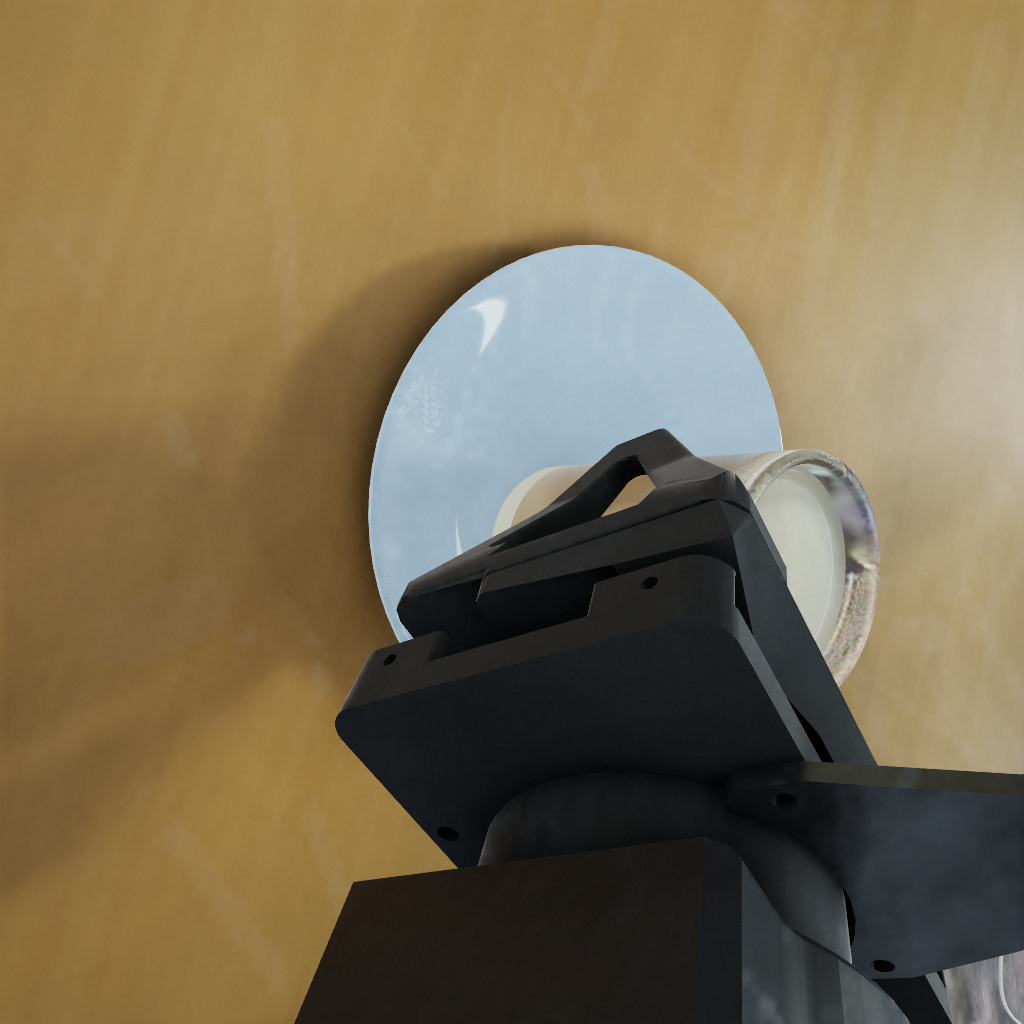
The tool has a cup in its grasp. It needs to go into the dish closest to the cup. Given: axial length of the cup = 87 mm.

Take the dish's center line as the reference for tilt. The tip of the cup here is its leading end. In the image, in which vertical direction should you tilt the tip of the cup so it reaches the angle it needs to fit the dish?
Up
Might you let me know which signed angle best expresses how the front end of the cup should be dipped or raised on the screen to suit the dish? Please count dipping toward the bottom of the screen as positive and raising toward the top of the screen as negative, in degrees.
-4°
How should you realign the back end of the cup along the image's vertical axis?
Tilt it down
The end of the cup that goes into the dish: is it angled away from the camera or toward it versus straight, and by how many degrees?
Toward the camera, 5°
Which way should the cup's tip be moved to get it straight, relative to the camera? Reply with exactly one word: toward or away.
away
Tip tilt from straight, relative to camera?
5° toward the camera.
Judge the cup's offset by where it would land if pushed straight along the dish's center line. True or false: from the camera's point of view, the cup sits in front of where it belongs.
True
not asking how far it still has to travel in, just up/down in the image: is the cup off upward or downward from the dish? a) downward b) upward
a
